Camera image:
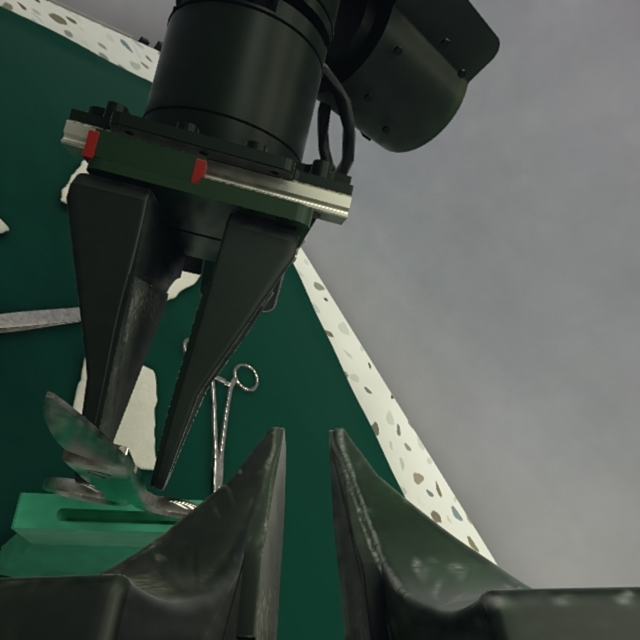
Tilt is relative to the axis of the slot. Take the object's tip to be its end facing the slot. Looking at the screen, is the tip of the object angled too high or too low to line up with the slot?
Too high

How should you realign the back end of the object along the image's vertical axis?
Tilt it up

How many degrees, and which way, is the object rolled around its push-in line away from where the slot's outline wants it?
8.3° clockwise.

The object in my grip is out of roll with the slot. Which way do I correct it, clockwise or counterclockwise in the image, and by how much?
Counterclockwise, by 8.3°.

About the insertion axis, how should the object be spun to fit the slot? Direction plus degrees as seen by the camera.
CCW 8.3°

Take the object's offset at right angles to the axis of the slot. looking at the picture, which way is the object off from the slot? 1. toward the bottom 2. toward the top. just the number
2

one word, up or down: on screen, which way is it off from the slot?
up
